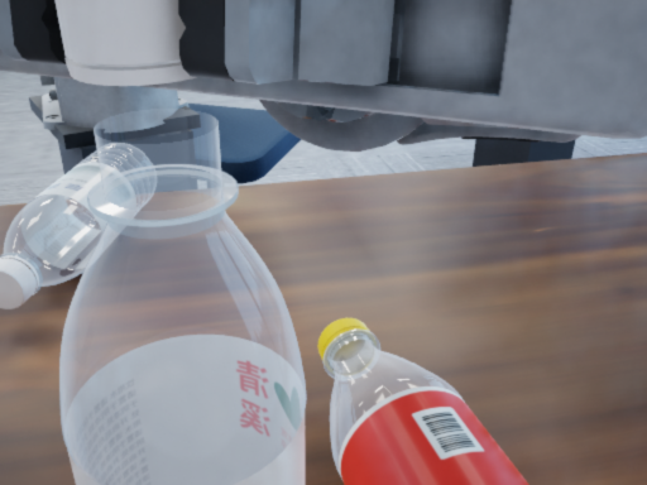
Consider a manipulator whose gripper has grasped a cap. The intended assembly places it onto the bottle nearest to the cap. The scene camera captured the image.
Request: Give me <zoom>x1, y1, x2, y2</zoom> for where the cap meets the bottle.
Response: <zoom>0, 0, 350, 350</zoom>
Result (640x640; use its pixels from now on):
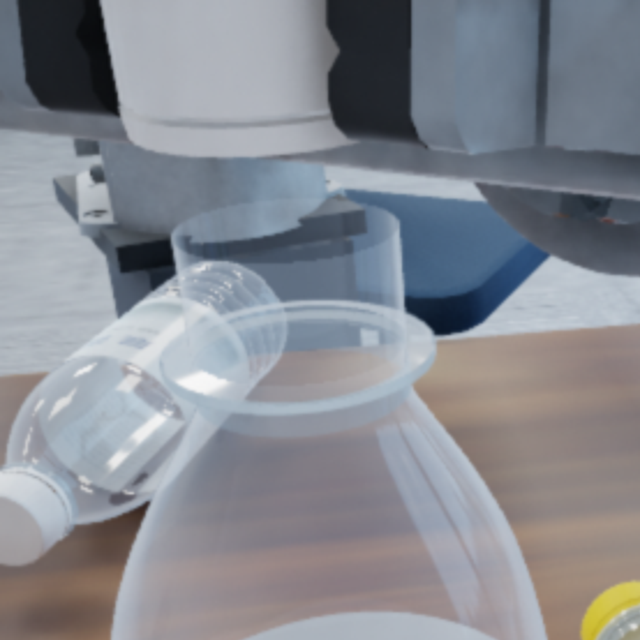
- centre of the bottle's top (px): (301, 342)
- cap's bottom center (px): (271, 122)
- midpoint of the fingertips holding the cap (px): (193, 41)
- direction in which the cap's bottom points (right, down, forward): [0.02, 0.88, 0.48]
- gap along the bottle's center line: 26.8 mm
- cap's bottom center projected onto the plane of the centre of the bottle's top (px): (297, 341)

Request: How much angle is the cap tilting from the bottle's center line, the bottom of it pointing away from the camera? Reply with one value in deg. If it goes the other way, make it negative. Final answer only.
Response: 1

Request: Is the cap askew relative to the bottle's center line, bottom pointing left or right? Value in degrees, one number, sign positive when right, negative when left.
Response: 2

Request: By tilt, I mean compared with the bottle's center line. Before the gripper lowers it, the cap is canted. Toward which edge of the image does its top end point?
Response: Left
